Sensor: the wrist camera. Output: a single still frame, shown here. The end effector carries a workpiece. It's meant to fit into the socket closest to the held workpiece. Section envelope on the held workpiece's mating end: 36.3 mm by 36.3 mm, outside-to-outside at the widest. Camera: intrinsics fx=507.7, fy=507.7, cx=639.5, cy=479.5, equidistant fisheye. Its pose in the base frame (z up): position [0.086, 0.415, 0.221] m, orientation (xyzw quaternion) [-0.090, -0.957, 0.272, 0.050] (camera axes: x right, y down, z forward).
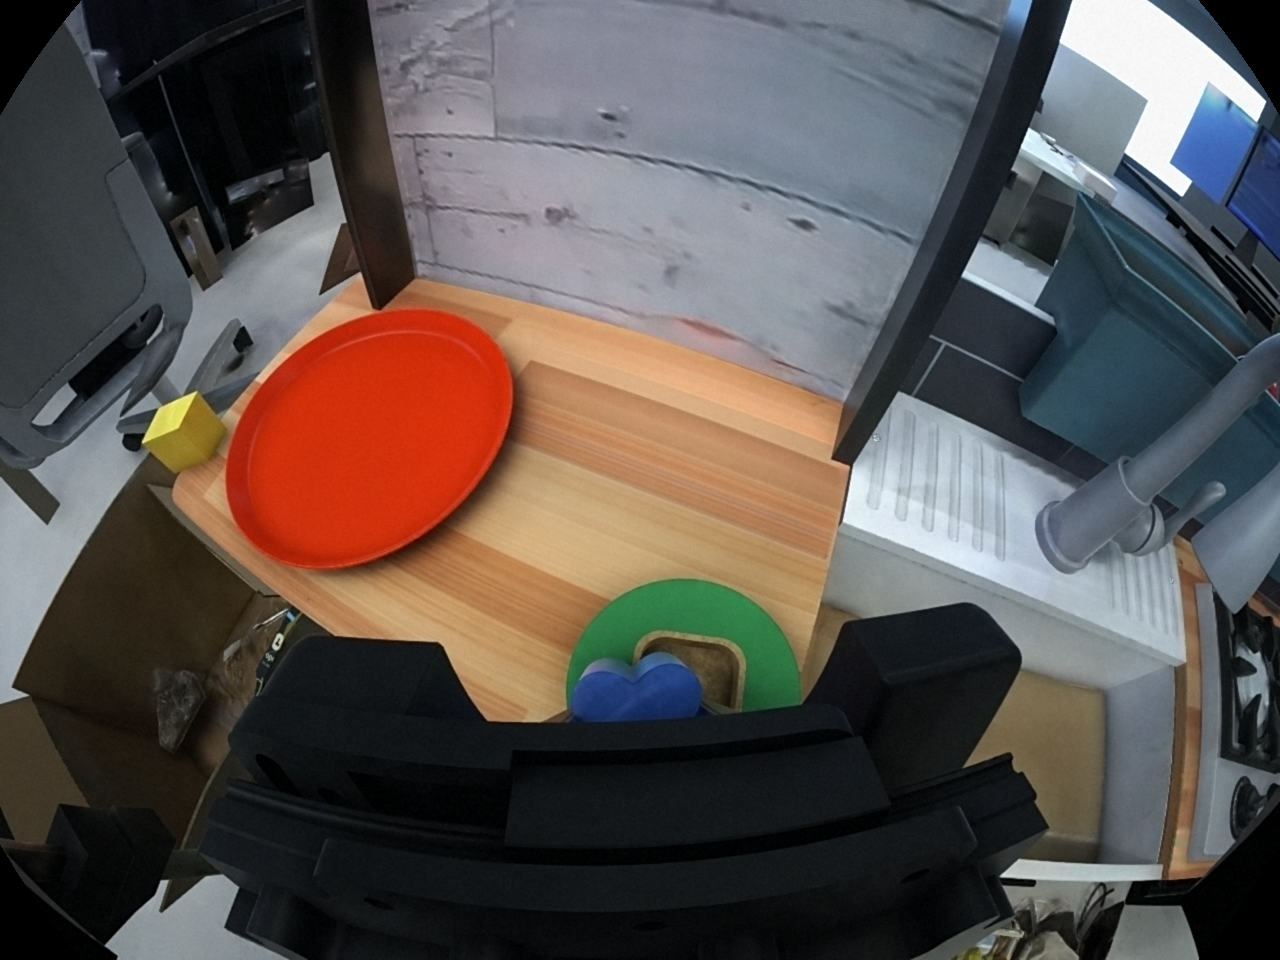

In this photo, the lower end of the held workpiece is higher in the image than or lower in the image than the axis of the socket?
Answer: lower
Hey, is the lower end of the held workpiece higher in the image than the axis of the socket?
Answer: no
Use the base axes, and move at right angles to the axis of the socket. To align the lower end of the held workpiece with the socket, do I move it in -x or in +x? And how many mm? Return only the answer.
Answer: -x, 19.5 mm
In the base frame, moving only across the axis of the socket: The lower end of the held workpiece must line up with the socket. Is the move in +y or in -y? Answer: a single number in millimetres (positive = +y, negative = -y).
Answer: -3.1
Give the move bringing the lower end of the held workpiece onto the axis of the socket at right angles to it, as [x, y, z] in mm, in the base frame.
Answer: [-19.5, -3.1, 0.0]
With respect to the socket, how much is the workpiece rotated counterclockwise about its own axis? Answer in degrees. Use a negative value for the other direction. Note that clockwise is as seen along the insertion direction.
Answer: 16
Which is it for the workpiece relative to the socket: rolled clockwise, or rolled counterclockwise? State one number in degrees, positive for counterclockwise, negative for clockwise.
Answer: 16
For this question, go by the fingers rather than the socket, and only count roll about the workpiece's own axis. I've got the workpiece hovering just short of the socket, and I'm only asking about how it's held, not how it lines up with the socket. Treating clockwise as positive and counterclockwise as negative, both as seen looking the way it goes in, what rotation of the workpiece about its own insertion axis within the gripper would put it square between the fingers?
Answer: 3°
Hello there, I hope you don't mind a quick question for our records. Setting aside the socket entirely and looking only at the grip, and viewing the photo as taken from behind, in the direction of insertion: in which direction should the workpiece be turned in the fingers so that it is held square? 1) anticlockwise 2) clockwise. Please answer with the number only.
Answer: 2
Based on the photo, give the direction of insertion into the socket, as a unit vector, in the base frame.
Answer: [0.00, 0.00, -1.00]
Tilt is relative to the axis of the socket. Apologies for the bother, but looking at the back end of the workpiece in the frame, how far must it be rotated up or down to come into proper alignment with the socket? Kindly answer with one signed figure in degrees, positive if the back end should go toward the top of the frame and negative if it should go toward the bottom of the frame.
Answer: +17°
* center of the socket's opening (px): [687, 688]
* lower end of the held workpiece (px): [637, 705]
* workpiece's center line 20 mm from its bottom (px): [638, 716]
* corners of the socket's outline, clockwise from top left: [644, 633], [741, 646], [731, 743], [628, 730]
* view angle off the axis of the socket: 11°
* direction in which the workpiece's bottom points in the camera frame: [-0.02, 0.25, 0.97]
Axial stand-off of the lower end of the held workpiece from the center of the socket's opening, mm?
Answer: Unclear when looking along the axis: roughly 0 to 14 mm. A look from the side would help.
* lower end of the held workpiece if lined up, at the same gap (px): [689, 685]
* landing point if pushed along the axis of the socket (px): [636, 707]
